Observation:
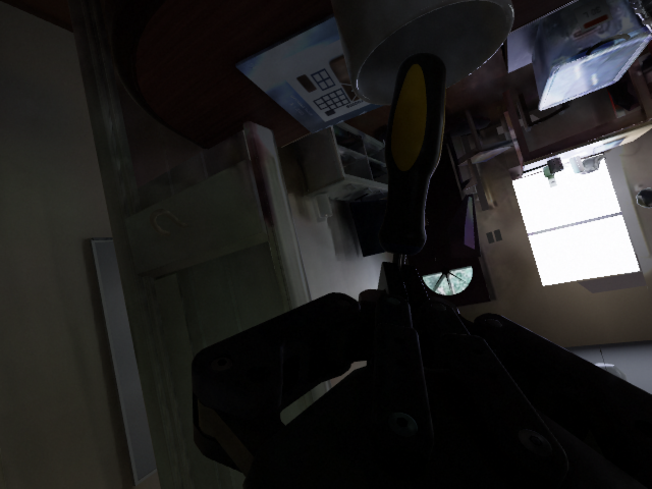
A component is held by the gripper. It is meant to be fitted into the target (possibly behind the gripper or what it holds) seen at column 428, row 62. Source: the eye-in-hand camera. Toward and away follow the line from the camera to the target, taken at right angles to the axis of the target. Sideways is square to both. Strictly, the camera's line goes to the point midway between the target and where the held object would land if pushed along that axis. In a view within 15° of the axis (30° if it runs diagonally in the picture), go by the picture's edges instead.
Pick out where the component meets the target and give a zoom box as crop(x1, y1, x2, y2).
crop(260, 0, 580, 320)
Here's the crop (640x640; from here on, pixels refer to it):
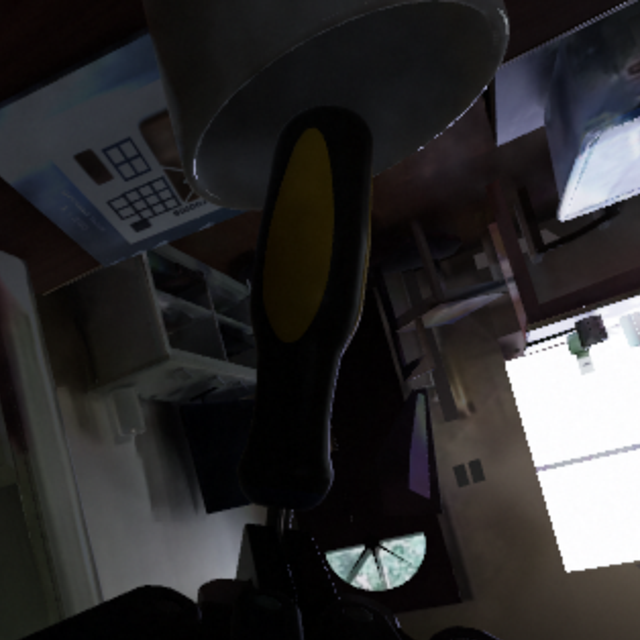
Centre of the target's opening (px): (337, 124)
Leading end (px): (326, 120)
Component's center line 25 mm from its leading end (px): (314, 217)
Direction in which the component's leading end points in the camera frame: [0.12, -0.99, 0.02]
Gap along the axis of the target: 2.2 mm
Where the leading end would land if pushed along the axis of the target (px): (324, 112)
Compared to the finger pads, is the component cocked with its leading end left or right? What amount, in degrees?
0 degrees
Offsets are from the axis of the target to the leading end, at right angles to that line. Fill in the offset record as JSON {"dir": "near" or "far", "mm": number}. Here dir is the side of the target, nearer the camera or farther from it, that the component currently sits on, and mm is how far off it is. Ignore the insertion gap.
{"dir": "near", "mm": 8.9}
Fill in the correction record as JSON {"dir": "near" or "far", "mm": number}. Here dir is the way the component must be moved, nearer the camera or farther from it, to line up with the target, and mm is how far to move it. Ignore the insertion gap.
{"dir": "far", "mm": 8.9}
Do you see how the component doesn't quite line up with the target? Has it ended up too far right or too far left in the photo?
It's ended up too far left.
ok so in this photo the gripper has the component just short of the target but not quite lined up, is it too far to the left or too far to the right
too far to the left
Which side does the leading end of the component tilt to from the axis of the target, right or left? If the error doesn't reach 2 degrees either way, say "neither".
Right
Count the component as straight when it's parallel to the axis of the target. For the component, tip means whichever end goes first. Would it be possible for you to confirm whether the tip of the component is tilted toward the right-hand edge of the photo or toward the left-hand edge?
It is tilted toward the right-hand edge.
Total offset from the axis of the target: 9.2 mm
